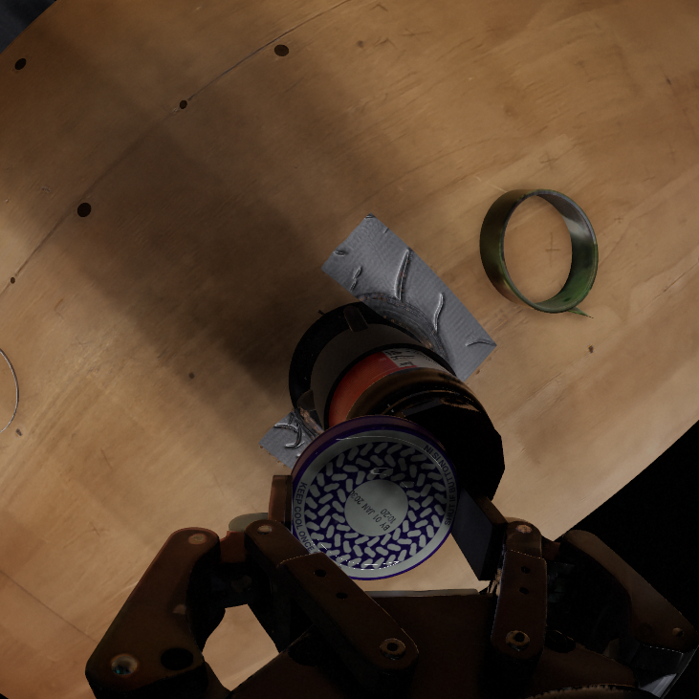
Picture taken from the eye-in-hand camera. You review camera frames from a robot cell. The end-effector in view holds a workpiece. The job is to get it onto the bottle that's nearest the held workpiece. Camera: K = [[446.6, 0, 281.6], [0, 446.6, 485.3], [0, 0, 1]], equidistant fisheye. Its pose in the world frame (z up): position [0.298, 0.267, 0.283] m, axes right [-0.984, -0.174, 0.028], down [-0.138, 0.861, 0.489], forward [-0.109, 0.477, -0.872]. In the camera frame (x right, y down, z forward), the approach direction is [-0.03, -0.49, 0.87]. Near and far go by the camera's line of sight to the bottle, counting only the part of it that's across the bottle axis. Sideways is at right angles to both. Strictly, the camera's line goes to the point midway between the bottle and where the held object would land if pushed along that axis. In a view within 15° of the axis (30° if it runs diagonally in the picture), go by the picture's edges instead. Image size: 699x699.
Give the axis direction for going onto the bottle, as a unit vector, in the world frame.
[0.00, 0.00, -1.00]

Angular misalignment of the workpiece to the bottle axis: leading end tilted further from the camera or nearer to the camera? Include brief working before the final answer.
Leading end at [372, 498]
10 mm back along its center line: [377, 510]
If it were straight, that would be at [378, 512]
The difference has a component of 1.7 px nearer to the camera
At about 2.24 px/mm, that's 1.7 / 2.24 = 0.8 mm
Its back end leans asin(0.8 / 10) = 5° that way, so its leading end points further from the camera
Final answer: further

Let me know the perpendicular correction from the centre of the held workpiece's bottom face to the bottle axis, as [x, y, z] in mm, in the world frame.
[-26.4, -11.7, 0.0]

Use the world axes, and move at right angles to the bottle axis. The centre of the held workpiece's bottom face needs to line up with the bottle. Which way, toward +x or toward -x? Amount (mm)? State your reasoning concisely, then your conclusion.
Move to the right ≈ 27.4 mm, along [-0.74, -0.68, 0.00]
Move further from the camera ≈ 9.2 mm, along [-0.68, 0.74, 0.00]
x: 27.4 × -0.74 + 9.2 × -0.68 = -26.5 mm
Final answer: 26.5 mm -x

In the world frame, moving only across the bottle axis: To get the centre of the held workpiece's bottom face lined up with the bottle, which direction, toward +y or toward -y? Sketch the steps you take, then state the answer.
Move to the right ≈ 27.4 mm, along [-0.74, -0.68, 0.00]
Move further from the camera ≈ 9.2 mm, along [-0.68, 0.74, 0.00]
y: 27.4 × -0.68 + 9.2 × 0.74 = -11.8 mm
Final answer: -y

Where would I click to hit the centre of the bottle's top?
[439, 475]

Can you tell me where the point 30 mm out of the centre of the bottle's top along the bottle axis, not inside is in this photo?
[466, 516]

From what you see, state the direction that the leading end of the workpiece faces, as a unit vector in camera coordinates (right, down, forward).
[0.02, -0.43, 0.90]

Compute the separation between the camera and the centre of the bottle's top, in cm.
18.2 cm

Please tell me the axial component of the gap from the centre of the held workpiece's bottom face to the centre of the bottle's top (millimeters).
5.1

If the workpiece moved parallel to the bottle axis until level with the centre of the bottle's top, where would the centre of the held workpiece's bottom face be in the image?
[370, 491]
